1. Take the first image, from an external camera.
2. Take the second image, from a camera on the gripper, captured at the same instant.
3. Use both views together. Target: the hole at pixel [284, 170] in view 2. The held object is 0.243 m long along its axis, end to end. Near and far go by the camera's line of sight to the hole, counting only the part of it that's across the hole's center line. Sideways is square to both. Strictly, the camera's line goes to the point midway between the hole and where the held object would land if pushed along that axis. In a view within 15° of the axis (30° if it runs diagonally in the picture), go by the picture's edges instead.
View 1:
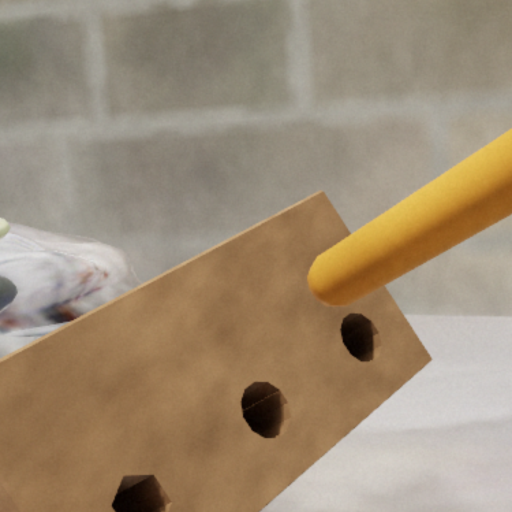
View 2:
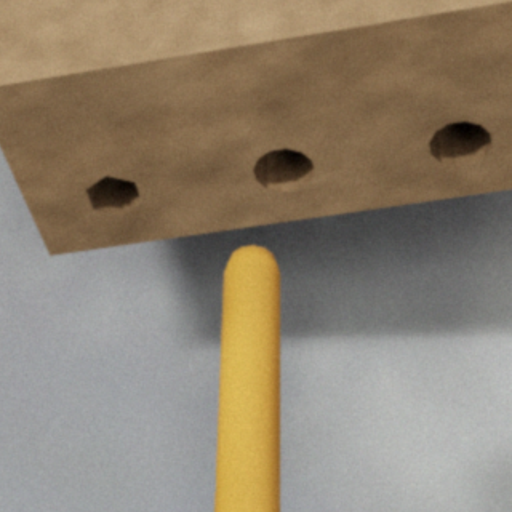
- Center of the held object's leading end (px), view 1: (325, 285)
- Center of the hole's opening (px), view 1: (266, 409)
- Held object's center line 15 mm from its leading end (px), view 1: (417, 229)
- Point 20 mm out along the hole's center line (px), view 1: (362, 357)
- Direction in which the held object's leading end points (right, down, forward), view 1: [-0.60, 0.34, 0.72]
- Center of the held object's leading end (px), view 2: (252, 259)
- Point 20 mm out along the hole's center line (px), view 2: (285, 287)
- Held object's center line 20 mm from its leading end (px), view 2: (249, 399)
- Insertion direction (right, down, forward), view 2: [0.02, -0.75, 0.66]
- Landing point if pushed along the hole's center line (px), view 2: (253, 121)
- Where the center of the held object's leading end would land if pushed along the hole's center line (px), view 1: (216, 356)

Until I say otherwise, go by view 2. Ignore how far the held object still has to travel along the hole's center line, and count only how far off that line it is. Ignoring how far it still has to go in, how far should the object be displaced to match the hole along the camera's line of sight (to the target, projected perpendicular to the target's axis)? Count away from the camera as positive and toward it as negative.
+8.8 mm

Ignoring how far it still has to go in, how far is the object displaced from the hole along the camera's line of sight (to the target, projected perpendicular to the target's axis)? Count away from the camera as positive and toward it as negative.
-8.8 mm

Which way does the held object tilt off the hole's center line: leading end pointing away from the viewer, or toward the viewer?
Toward

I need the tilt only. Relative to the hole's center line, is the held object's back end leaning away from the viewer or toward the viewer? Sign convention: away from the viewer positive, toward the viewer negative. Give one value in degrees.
2
